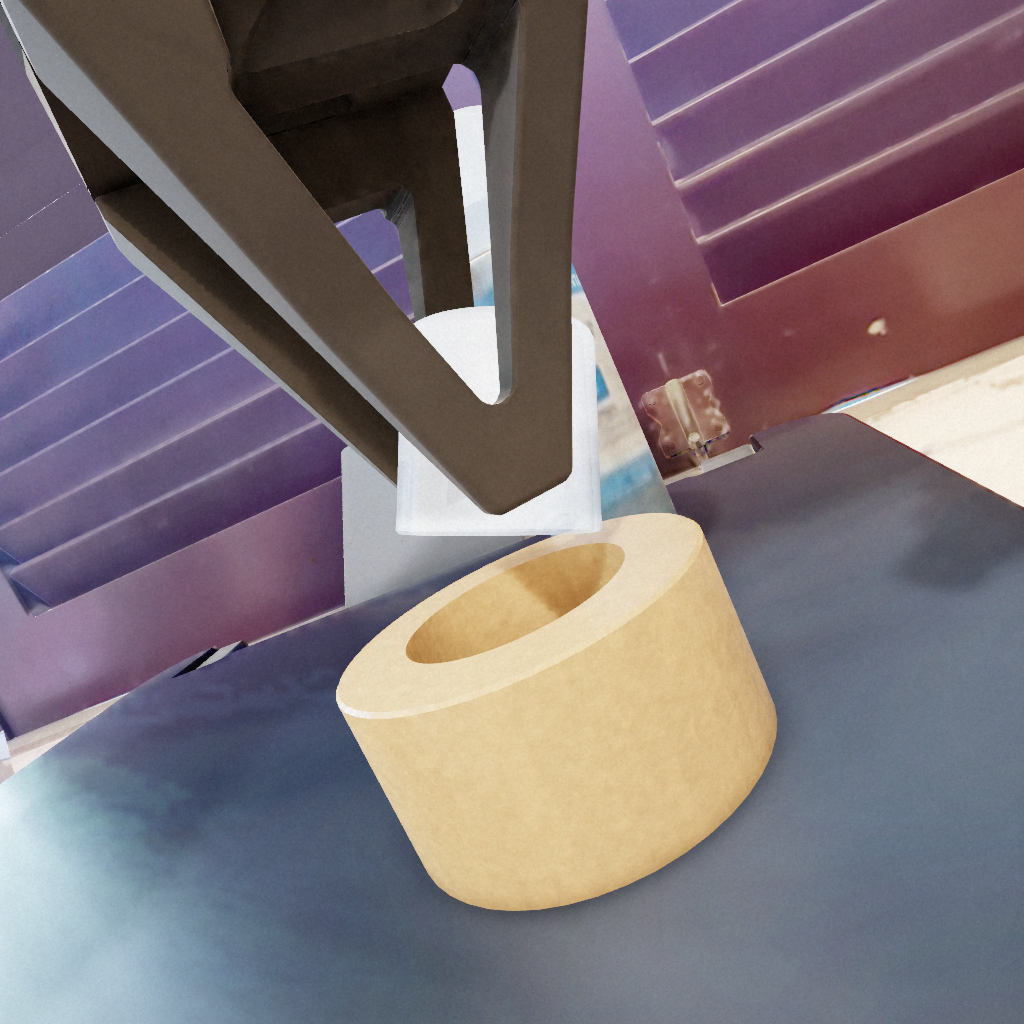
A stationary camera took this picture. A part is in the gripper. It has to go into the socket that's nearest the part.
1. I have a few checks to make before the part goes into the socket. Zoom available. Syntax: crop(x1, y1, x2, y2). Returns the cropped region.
crop(130, 210, 660, 740)
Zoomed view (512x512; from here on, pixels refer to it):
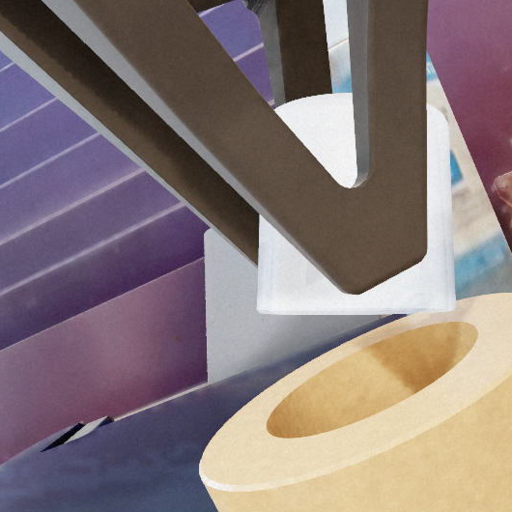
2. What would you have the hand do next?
Tilt the part's rear end 24° left and 8° towards the camera, pivoting on its leading end. Move the part 3 mm left and 7 mm towards the camera. Then guide it straight in.
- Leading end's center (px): x=356, y=310
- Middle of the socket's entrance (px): x=370, y=374
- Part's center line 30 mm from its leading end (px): x=354, y=143
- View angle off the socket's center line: 74°
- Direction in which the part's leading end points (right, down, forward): [0.01, 1.00, 0.01]
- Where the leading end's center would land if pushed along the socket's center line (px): x=379, y=359
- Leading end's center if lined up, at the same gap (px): x=346, y=323
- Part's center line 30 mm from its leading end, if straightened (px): x=284, y=155
